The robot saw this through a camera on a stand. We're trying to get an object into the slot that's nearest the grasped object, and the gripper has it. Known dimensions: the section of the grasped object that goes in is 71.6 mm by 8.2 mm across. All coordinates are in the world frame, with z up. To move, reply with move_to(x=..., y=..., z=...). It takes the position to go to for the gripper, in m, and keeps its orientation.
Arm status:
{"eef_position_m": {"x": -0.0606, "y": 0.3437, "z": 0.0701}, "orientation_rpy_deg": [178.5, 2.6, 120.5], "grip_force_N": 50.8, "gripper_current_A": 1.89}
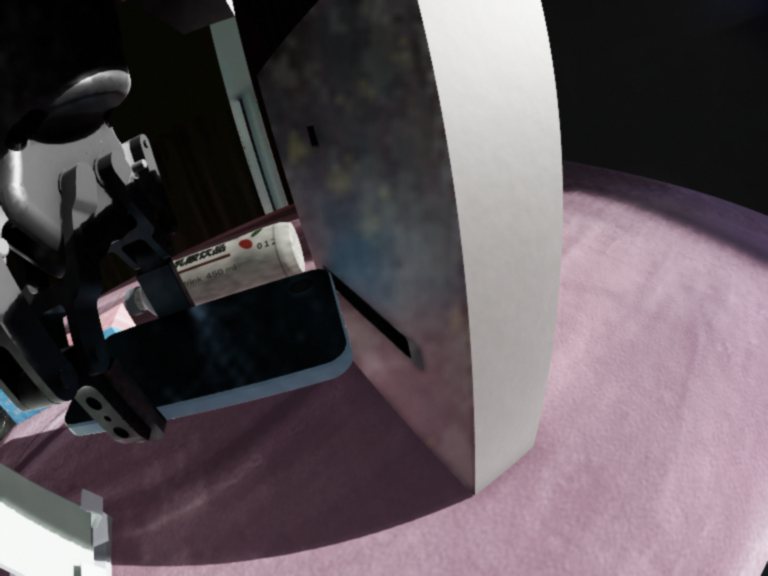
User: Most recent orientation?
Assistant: [178.5, 2.6, 120.5]
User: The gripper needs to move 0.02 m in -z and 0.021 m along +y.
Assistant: move_to(x=-0.0606, y=0.3647, z=0.0501)
